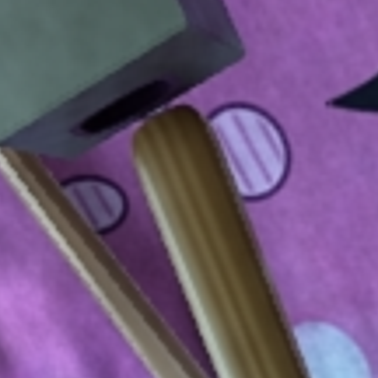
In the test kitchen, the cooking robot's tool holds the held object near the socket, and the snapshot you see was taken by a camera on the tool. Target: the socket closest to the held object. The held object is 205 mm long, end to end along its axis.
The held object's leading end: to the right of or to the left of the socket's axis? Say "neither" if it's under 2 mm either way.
right

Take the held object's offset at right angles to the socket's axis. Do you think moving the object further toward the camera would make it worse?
No

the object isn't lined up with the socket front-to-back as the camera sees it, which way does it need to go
forward, toward the camera
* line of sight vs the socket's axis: 75°
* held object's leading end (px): [163, 118]
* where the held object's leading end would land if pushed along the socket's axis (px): [157, 105]
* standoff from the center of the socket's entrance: 2 mm

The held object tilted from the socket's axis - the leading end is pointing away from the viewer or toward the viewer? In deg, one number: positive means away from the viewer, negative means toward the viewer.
8

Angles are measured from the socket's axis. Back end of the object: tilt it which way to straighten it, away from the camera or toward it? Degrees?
Away from the camera, 8°
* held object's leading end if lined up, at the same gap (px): [133, 120]
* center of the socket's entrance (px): [126, 107]
